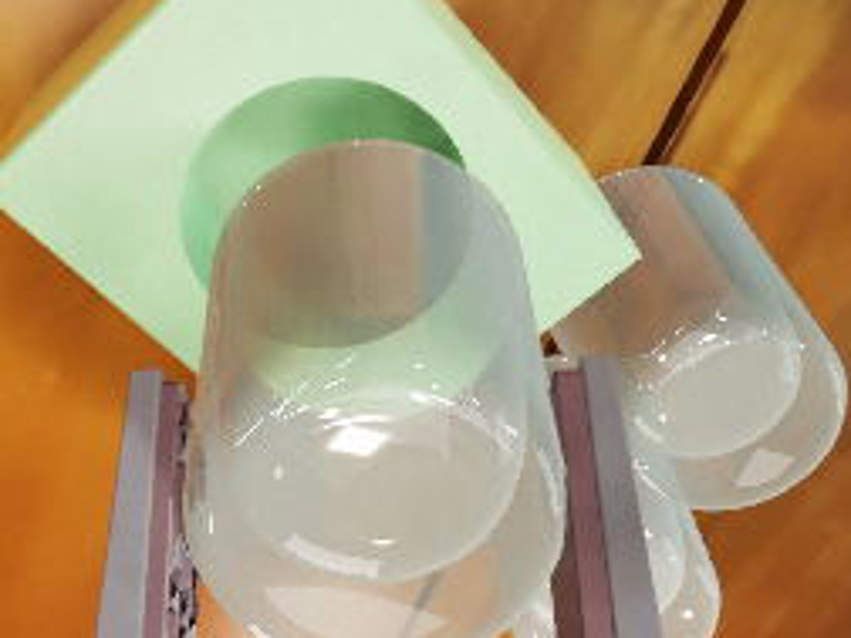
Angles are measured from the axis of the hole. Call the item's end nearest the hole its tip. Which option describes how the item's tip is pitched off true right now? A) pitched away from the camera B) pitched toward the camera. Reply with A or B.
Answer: A
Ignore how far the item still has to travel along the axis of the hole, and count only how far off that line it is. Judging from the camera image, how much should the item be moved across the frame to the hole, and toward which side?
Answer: 5 mm toward the left
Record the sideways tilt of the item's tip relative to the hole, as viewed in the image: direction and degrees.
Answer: Right, 3°
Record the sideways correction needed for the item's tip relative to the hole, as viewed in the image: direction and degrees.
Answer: Left, 3°
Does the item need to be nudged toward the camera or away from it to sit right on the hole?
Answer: Toward it
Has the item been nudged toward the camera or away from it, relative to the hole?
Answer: Away from it
